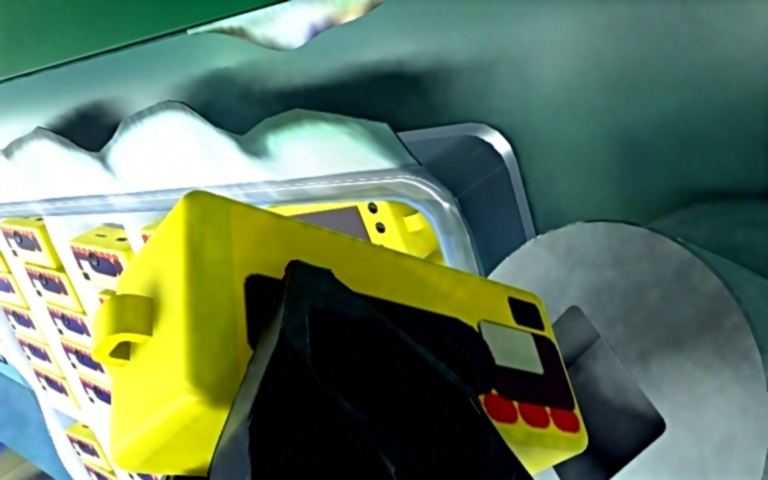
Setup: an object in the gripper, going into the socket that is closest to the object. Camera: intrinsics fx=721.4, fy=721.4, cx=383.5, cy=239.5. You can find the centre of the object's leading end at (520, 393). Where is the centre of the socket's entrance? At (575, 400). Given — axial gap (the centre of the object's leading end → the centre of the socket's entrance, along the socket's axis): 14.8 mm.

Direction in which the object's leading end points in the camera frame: [0.77, 0.25, 0.59]
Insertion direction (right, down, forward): [0.75, 0.22, 0.63]
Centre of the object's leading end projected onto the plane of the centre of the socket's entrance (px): (575, 400)
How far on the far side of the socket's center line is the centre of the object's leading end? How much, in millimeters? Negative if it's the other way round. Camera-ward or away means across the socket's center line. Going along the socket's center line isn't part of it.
0.1
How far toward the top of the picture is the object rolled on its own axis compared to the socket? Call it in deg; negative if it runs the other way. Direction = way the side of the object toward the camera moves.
-15
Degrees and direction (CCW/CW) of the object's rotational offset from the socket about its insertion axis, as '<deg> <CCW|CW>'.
15 CW
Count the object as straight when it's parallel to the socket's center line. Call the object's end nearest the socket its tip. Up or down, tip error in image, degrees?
Down 2°
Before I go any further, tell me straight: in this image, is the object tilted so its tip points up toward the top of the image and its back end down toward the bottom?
No
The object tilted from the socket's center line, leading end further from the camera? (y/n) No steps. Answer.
No
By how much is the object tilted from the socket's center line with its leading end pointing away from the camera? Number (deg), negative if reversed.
-3
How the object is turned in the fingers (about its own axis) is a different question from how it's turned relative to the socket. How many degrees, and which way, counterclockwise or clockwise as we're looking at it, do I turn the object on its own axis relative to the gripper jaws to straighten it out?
14 degrees counterclockwise
